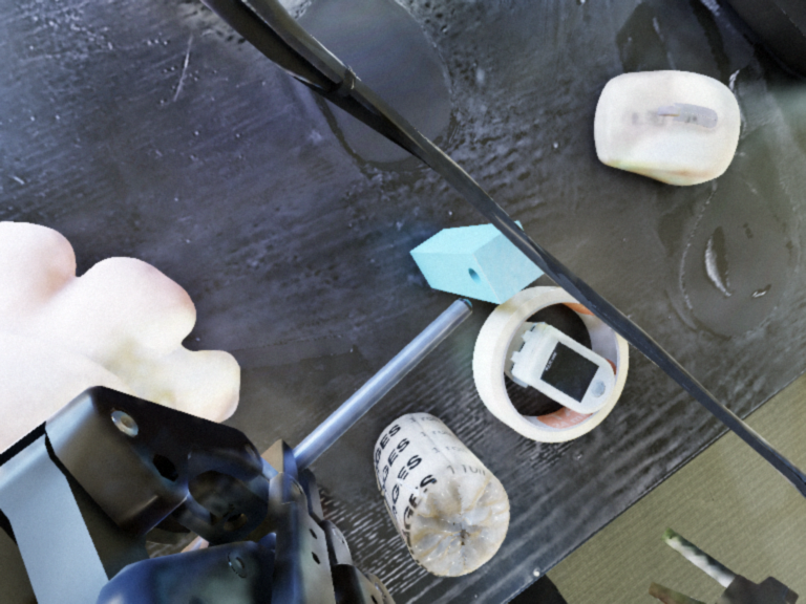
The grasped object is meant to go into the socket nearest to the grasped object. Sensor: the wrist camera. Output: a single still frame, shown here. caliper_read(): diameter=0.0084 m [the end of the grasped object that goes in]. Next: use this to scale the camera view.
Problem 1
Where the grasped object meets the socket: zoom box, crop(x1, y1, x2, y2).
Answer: crop(400, 250, 510, 360)
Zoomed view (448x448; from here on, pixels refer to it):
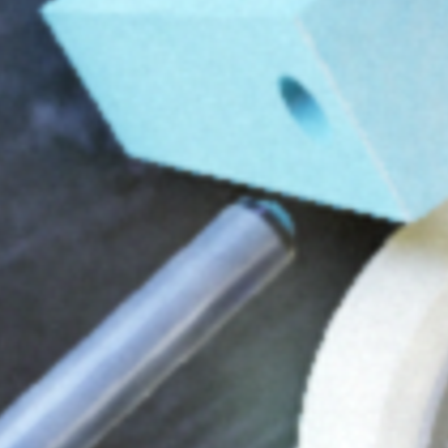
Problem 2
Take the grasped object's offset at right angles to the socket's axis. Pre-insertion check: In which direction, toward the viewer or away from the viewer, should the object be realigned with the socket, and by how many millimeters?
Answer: Toward the viewer, 2.2 mm
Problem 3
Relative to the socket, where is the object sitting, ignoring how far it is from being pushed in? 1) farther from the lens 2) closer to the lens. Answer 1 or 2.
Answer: 1
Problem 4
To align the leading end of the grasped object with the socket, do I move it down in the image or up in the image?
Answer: Up
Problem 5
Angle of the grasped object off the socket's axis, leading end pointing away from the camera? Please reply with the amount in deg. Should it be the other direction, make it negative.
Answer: 6
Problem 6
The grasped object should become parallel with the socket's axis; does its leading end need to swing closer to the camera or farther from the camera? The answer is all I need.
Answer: Closer
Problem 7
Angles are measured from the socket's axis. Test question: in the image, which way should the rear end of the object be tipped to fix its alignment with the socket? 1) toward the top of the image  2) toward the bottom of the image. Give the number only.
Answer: 1
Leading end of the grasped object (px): (281, 213)
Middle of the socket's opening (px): (305, 111)
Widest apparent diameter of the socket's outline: 87 px
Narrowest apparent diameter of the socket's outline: 29 px
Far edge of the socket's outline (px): (294, 120)
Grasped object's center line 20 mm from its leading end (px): (148, 337)
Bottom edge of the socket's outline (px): (331, 146)
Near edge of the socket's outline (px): (317, 102)
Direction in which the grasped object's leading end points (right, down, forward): [0.72, -0.63, 0.29]
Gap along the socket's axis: 8.0 mm
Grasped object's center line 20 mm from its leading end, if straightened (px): (130, 321)
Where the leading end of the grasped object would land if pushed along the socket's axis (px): (340, 170)
